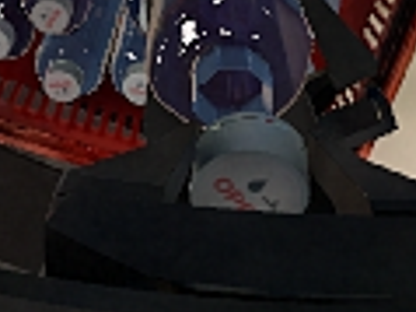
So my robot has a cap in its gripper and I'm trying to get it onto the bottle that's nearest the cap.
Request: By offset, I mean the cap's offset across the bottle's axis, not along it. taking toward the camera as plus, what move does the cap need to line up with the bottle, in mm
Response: +3.3 mm

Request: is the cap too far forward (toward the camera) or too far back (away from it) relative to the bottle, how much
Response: too far back, 3.3 mm

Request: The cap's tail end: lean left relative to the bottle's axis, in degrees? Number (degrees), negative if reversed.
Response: 4.8

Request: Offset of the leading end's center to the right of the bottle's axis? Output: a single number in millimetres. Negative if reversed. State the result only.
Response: 3.1

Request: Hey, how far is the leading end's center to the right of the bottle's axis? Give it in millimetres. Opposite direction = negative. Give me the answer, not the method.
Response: 3.1
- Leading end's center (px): [250, 158]
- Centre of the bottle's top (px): [232, 100]
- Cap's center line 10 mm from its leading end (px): [249, 178]
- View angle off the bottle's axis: 29.9 degrees
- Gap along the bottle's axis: 29.2 mm
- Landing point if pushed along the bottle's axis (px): [243, 108]
